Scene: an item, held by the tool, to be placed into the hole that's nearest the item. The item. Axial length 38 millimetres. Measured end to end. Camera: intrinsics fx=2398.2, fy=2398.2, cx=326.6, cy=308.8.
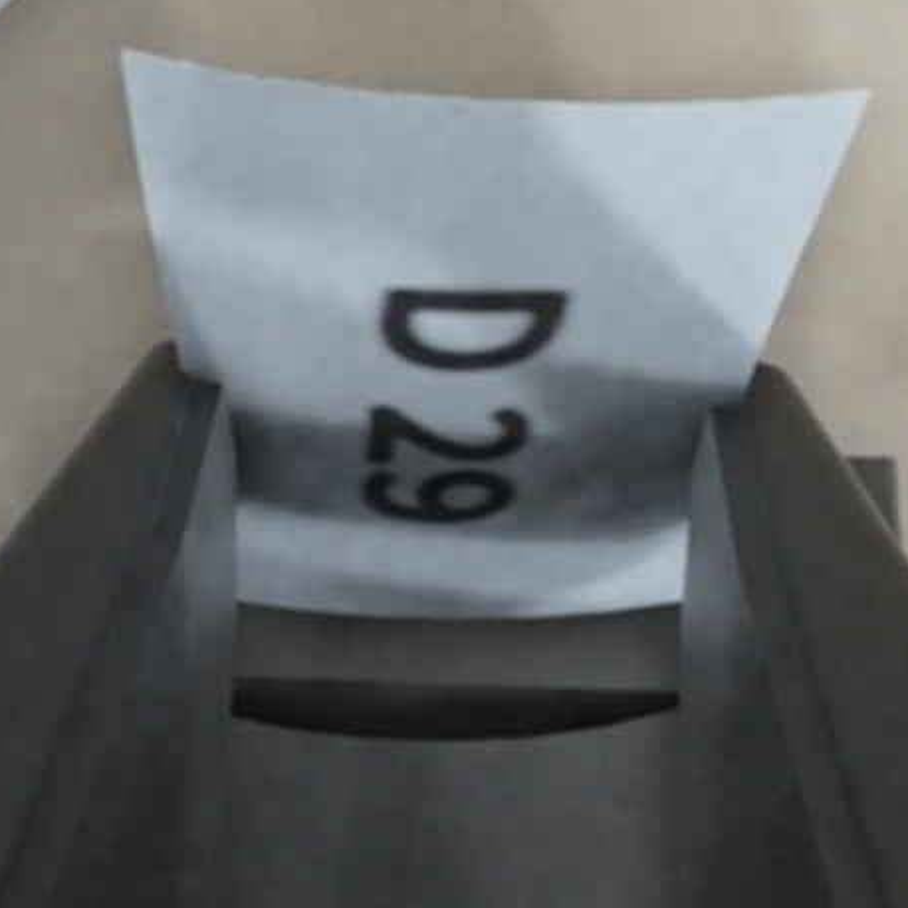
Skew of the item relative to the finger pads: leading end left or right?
left

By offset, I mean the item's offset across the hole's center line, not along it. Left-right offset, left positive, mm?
-0.9 mm

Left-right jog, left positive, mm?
0.9 mm

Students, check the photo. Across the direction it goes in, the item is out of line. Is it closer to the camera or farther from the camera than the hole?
Farther

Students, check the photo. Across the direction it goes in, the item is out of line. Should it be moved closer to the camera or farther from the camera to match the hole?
Closer

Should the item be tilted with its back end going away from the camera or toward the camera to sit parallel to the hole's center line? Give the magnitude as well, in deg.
1° away

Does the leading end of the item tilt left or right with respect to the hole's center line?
left

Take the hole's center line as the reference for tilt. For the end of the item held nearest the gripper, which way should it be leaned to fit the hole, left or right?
left

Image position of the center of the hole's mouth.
[438, 712]

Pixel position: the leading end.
[449, 611]

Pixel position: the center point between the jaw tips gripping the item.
[483, 505]

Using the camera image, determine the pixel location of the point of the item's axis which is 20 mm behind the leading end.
[474, 390]

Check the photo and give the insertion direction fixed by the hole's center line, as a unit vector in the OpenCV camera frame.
[0.08, 0.48, 0.87]

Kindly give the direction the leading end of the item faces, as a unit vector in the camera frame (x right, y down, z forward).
[0.01, 0.47, 0.88]

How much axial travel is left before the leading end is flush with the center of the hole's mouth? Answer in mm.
1.7 mm

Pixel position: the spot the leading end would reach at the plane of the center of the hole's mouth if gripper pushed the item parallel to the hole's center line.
[451, 626]

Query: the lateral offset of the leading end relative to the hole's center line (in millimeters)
3.6
